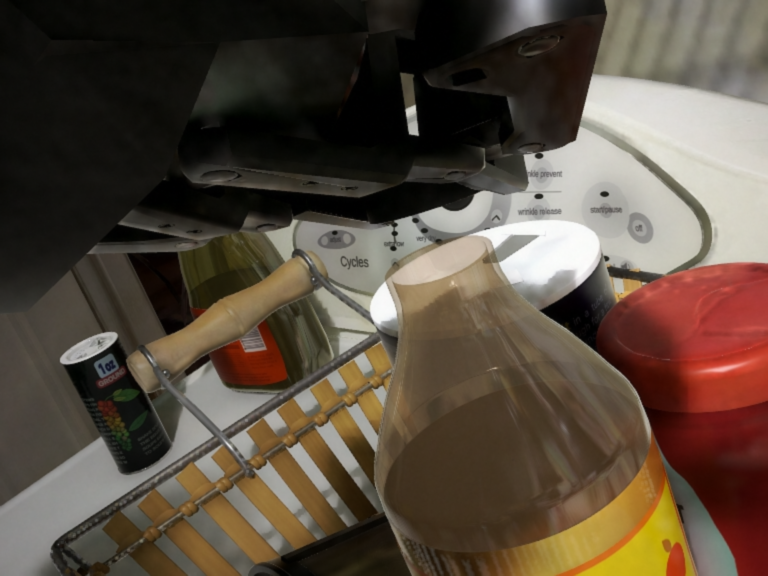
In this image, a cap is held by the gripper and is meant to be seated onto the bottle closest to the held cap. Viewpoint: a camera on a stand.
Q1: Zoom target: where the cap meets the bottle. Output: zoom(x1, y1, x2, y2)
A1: zoom(350, 150, 590, 390)
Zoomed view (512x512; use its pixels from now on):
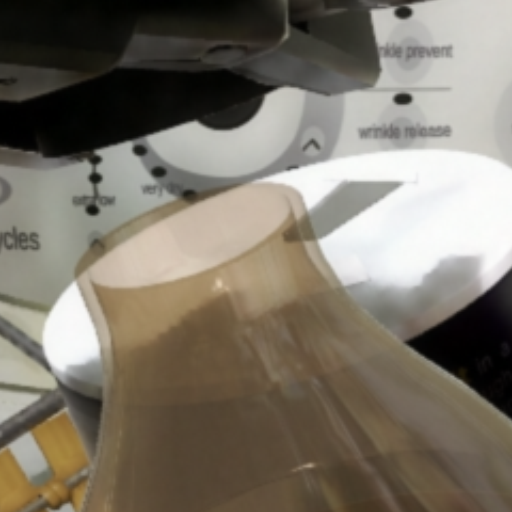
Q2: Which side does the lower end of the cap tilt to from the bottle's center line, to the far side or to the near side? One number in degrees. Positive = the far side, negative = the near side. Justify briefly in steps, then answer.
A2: If it were straight, the cap would be seen about 74° from end-on
It's seen about 86° from end-on
Its top leans 86 - 74 = 12° to the far side, so its lower end points to the near side
So: -12
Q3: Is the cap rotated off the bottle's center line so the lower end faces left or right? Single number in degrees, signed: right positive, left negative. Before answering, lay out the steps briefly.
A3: Lower end at (170, 117)
10 mm back along its center line: (143, 32)
If it were straight, that would be at (142, 35)
The difference has a component of 2.5 px right
At about 9.05 px/mm, that's 2.5 / 9.05 = 0.3 mm
Its top leans asin(0.3 / 10) = 2° that way, so its lower end points left
So: -2
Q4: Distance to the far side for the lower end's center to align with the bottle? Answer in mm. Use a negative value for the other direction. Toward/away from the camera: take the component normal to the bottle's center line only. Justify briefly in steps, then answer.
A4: Lower end at (170, 117), bottle at (187, 234)
Gap along the axis ≈ 10.0 mm
Pushed straight on, it lands at (197, 197)
Its miss has a component of 32.0 px to the far side
Scale that way ≈ 2.99 px/mm
Offset = 32.0 / 2.99 = 10.7 mm
So: -10.7
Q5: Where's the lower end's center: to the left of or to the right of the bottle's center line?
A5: right
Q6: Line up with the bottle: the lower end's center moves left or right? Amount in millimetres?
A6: left, 2.4 mm
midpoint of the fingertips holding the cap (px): (199, 53)
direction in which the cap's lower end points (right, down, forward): [0.31, 0.94, 0.15]
